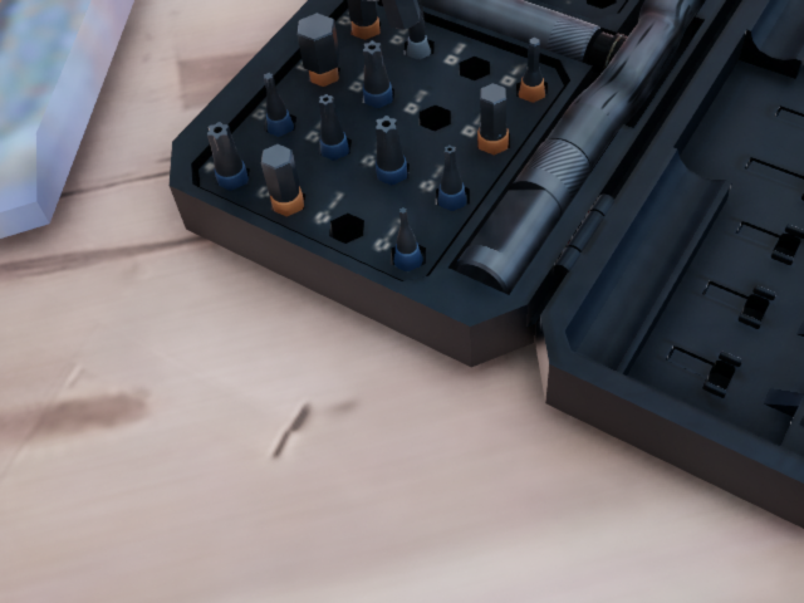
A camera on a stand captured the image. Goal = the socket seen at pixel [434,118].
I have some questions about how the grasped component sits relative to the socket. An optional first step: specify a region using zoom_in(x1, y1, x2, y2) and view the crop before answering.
zoom_in(320, 0, 530, 210)
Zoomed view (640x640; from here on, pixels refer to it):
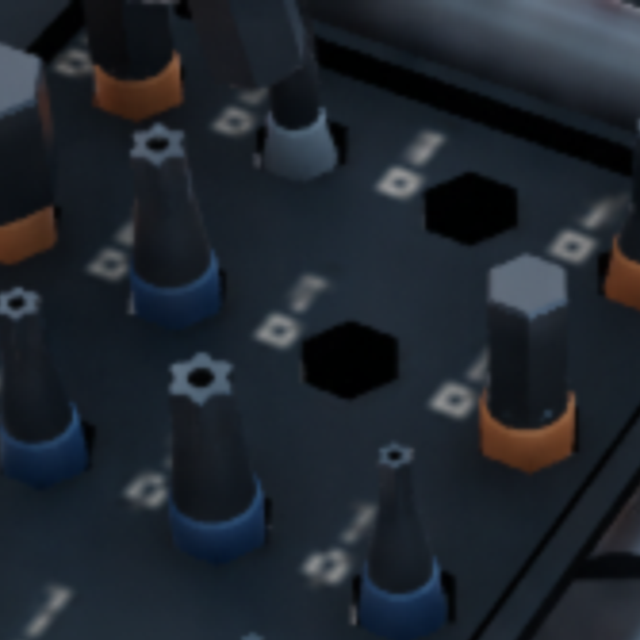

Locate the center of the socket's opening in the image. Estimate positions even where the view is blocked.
(349, 360)

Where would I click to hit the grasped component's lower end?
(261, 63)

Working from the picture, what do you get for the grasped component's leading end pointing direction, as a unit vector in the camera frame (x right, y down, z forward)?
[0.26, 0.61, 0.75]

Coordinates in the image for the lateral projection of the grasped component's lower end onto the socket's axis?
(334, 130)

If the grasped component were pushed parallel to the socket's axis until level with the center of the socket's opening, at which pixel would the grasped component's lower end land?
(281, 295)

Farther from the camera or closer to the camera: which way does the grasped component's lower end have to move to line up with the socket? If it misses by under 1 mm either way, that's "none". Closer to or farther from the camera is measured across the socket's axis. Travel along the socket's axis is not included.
Closer

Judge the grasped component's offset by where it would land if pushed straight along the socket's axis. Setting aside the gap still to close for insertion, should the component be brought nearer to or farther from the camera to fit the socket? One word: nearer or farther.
nearer

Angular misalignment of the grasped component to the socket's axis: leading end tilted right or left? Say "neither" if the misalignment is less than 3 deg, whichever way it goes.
Right

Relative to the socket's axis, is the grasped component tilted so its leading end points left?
No

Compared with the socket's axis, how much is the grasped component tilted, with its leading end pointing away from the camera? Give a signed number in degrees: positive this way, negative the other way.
-4.8

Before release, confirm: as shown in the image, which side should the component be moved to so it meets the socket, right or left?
Right

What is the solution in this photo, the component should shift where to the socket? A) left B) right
B
